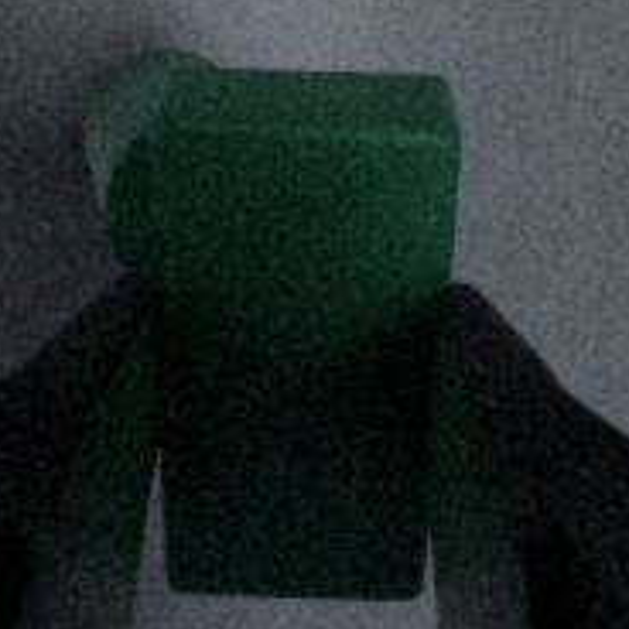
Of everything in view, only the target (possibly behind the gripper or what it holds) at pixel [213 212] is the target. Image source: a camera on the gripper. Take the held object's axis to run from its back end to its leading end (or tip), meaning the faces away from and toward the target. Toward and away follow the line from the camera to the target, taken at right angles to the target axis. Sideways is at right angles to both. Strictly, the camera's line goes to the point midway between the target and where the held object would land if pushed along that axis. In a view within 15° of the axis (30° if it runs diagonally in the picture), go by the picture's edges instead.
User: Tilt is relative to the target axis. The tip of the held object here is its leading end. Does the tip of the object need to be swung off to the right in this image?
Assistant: No.

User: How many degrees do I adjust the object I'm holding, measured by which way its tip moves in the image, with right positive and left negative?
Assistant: -18°

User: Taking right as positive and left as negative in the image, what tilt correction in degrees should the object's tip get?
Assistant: -18°

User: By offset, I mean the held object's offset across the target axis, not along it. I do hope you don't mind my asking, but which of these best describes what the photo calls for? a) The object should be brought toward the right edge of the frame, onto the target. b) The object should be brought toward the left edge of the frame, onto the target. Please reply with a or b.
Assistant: b

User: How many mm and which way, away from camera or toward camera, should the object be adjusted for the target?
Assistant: 3.9 mm toward the camera.

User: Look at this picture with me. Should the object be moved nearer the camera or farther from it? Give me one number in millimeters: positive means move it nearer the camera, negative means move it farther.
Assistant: +3.9 mm

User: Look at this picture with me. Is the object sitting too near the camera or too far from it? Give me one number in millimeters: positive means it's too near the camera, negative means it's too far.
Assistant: -3.9 mm

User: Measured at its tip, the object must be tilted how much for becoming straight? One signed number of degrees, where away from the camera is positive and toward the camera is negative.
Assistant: +4°

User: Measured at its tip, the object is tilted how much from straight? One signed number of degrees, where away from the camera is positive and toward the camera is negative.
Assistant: -4°
